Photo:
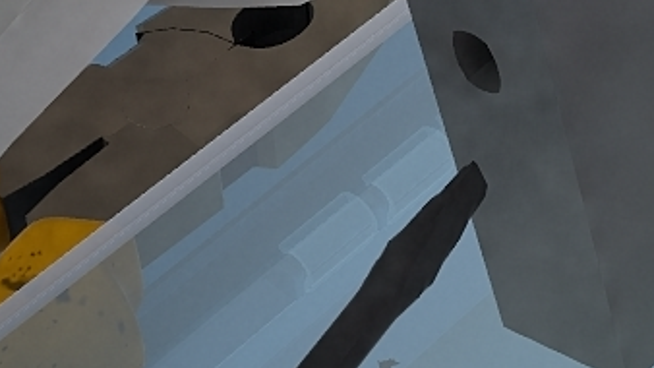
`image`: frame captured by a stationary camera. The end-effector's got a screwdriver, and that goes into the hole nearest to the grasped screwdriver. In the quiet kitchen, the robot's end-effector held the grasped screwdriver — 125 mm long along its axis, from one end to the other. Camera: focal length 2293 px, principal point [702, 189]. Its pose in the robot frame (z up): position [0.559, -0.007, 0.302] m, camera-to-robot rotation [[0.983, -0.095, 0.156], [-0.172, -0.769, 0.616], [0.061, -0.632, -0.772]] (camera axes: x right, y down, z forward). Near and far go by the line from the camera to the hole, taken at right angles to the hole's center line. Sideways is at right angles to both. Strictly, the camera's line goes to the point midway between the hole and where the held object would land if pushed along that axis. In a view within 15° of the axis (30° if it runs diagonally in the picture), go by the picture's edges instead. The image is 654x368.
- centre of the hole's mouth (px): [476, 62]
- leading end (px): [480, 174]
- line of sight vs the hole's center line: 60°
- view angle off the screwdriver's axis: 67°
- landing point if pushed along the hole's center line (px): [513, 144]
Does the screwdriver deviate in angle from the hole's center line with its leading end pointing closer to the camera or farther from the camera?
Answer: closer
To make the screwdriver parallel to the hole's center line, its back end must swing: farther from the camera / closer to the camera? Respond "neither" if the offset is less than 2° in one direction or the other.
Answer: closer
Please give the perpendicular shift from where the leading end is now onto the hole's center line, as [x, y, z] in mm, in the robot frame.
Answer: [-3.0, 3.2, 8.3]
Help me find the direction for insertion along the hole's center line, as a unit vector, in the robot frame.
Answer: [0.73, 0.68, 0.00]
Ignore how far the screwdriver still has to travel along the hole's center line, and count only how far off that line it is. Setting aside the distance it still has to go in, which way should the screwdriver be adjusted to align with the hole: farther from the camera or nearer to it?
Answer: Nearer
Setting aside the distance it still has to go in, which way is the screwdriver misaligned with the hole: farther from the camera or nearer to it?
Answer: Farther
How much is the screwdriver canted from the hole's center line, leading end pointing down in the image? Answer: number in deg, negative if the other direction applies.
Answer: -9
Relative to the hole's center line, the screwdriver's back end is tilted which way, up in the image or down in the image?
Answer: down
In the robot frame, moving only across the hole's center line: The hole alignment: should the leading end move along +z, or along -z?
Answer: +z
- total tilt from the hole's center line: 10°
